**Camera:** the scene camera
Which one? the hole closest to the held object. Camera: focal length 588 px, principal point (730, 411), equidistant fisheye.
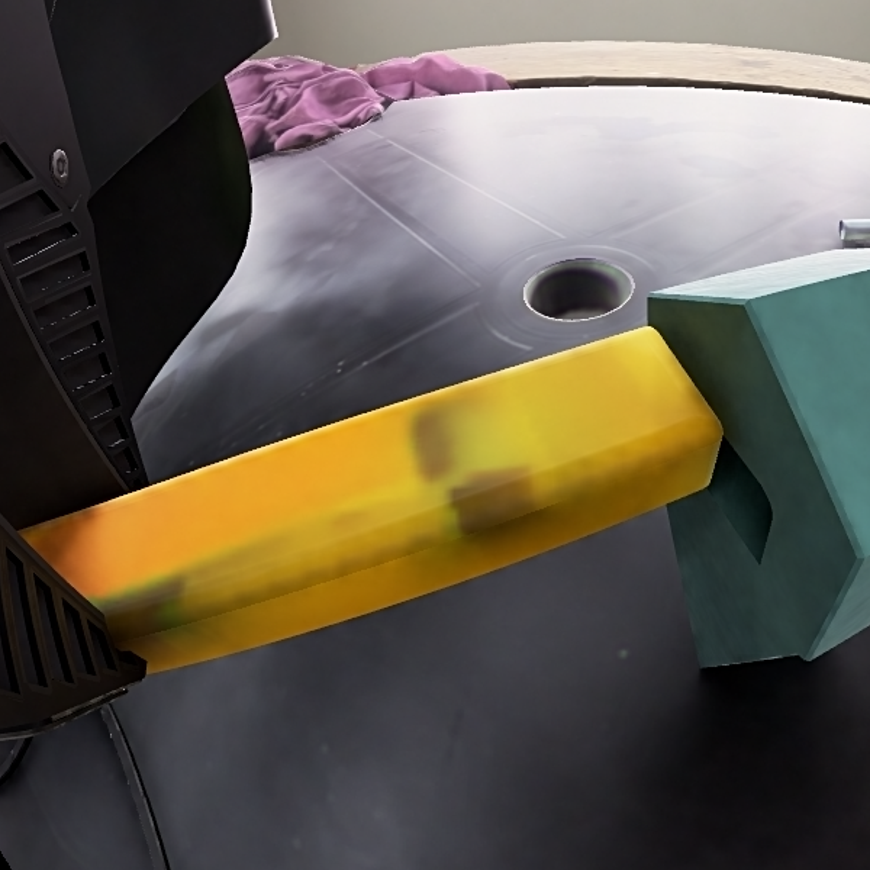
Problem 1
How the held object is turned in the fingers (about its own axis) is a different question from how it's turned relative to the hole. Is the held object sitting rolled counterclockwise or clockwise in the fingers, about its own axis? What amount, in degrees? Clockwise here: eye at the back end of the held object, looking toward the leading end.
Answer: 5 deg clockwise
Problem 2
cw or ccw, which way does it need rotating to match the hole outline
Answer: ccw
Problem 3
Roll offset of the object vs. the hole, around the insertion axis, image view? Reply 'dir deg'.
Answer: cw 7
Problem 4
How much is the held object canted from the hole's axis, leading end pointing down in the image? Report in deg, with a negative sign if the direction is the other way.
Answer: 2
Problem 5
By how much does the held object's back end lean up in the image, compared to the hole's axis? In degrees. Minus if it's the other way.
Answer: 2
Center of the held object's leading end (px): (687, 400)
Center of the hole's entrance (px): (723, 475)
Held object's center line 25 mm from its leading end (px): (507, 454)
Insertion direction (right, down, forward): [0.86, -0.31, 0.41]
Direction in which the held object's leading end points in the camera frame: [0.87, -0.27, 0.41]
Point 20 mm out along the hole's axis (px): (588, 529)
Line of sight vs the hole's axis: 69 deg
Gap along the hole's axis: 2 mm
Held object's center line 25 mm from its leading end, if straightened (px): (509, 462)
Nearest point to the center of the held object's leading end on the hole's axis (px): (712, 480)
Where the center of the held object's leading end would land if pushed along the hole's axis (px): (699, 396)
